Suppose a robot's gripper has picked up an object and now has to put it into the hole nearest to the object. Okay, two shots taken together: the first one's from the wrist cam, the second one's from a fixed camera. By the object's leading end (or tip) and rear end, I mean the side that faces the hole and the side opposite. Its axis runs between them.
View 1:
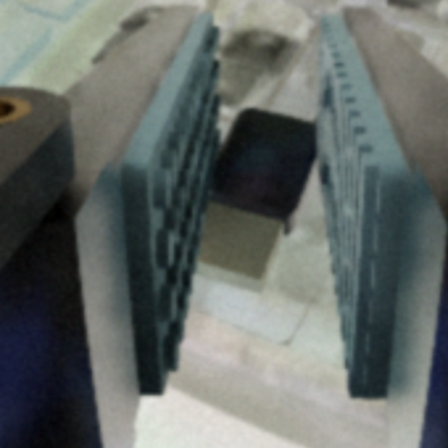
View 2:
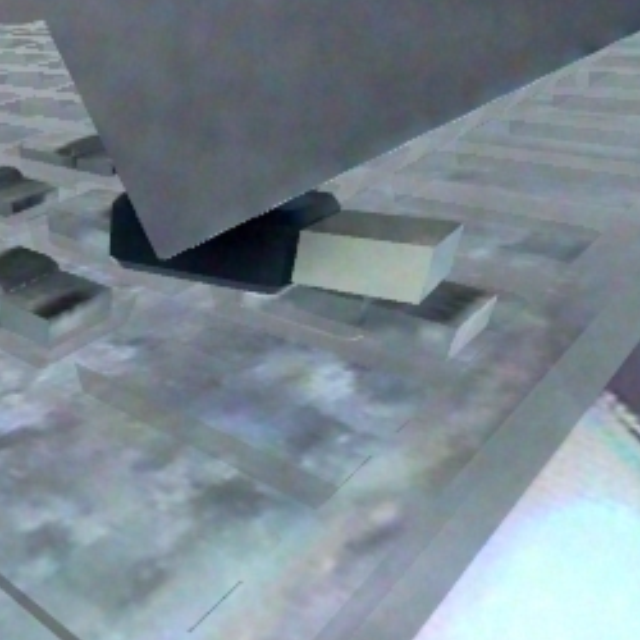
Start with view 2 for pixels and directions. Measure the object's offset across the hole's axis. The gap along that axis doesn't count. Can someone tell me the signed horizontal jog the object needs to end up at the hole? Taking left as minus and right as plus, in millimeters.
-1.7 mm

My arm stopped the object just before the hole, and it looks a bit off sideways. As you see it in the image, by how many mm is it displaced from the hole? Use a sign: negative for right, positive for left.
-1.7 mm

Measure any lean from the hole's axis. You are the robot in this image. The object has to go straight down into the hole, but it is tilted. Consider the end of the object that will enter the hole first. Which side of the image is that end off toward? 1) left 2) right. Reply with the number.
1

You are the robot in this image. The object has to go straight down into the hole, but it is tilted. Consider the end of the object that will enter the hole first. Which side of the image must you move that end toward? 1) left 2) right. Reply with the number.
2

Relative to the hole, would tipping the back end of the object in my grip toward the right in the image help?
No

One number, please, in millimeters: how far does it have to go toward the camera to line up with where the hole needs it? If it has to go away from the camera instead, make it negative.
-2.0 mm

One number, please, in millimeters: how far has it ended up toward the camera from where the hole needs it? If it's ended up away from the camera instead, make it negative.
+2.0 mm

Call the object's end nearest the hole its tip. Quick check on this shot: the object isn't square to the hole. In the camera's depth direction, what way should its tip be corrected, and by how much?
Away from the camera, 10°

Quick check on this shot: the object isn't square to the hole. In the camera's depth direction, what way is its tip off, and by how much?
Toward the camera, 10°

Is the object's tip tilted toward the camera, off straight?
Yes.
